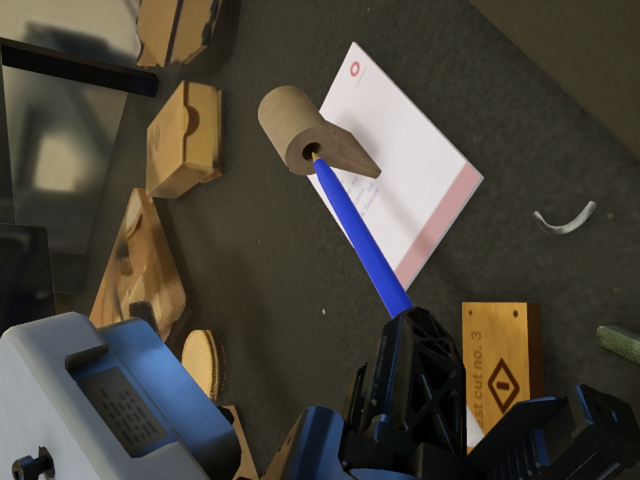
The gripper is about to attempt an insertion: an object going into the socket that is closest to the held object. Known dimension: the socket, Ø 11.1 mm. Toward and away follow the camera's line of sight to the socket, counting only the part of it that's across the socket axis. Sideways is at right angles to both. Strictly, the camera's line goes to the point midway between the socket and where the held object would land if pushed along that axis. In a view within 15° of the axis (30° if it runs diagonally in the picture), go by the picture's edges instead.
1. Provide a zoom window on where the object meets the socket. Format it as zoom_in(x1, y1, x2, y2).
zoom_in(270, 130, 370, 230)
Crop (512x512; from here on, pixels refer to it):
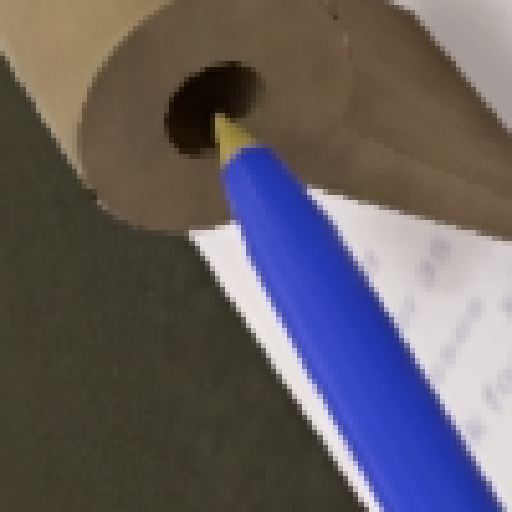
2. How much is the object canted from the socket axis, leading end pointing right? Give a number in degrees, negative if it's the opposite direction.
3.2
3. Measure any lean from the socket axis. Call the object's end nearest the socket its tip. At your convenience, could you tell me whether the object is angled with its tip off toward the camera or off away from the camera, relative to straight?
Away
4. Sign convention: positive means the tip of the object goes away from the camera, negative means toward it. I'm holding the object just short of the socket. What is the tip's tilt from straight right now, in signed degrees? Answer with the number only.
5.3
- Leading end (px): (219, 117)
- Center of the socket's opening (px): (217, 110)
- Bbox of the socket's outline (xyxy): [164, 61, 269, 158]
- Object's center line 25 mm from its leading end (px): (299, 259)
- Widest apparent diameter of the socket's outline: 112 px
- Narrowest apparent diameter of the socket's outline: 85 px
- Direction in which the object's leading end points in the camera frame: [-0.30, -0.63, 0.72]
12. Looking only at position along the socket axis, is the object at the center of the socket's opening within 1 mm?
Yes
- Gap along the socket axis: 0.8 mm
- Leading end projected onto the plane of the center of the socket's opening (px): (216, 113)
